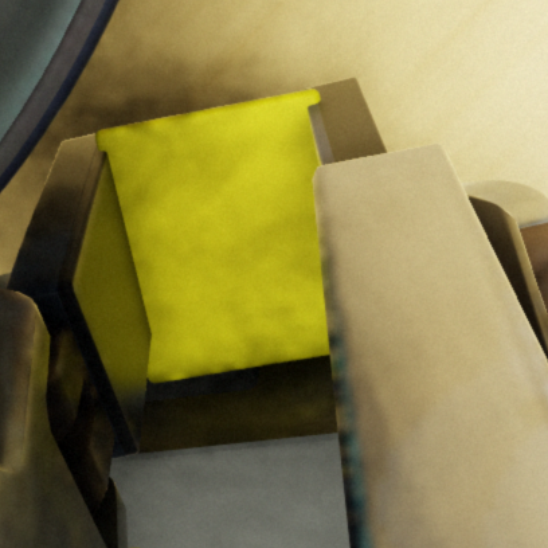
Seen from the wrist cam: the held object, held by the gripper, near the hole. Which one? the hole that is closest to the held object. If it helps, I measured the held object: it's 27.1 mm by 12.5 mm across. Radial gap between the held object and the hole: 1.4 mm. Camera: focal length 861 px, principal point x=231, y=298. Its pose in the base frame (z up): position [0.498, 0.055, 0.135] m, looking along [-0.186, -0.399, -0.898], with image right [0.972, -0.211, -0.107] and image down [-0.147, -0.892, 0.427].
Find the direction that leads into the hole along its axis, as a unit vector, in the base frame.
[0.00, -1.00, 0.00]

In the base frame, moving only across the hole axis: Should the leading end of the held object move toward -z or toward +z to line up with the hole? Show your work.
Move to the right ≈ -13.5 mm, along [0.97, 0.00, -0.25]
Move away from the viewer ≈ 6.5 mm, along [-0.25, 0.00, -0.97]
z: -13.5 × -0.25 + 6.5 × -0.97 = -2.9 mm
Answer: -z

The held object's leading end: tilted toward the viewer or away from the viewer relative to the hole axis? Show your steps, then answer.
If it were straight, the held object would be seen about 62° from end-on
It's seen about 74° from end-on
Its rear end leans 74 - 62 = 12° away from the viewer, so its leading end points toward the viewer
Answer: toward

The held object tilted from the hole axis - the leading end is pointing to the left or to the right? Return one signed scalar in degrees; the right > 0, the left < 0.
-3

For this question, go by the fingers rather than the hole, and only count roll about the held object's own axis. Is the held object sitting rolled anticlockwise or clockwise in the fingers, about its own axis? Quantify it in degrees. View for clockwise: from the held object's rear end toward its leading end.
1 degree anticlockwise

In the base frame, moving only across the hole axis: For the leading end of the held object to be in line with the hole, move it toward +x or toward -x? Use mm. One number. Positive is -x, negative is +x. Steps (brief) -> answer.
Move to the right ≈ -13.5 mm, along [0.97, 0.00, -0.25]
Move away from the viewer ≈ 6.5 mm, along [-0.25, 0.00, -0.97]
x: -13.5 × 0.97 + 6.5 × -0.25 = -14.7 mm
Answer: 14.7

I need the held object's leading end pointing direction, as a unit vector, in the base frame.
[0.00, -0.98, 0.21]

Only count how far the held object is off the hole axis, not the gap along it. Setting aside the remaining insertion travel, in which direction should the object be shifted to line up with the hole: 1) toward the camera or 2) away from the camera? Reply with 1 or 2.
2

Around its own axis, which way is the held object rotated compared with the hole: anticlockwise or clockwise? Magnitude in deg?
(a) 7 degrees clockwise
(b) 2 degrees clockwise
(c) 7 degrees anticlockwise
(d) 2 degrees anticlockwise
c

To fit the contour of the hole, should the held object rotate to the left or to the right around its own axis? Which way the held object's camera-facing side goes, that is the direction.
left

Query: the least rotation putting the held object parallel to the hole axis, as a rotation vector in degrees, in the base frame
[12, 0, 0]
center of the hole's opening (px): x=156, y=372
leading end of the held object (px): x=255, y=354
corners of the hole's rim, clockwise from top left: x=71, y=357, x=267, y=332, x=256, y=388, x=37, y=414
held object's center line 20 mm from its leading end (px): x=227, y=204
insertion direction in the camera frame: [0.21, 0.89, 0.40]
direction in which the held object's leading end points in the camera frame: [0.19, 0.96, 0.20]
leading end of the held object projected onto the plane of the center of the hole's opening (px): x=258, y=368
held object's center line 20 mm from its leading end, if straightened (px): x=222, y=212
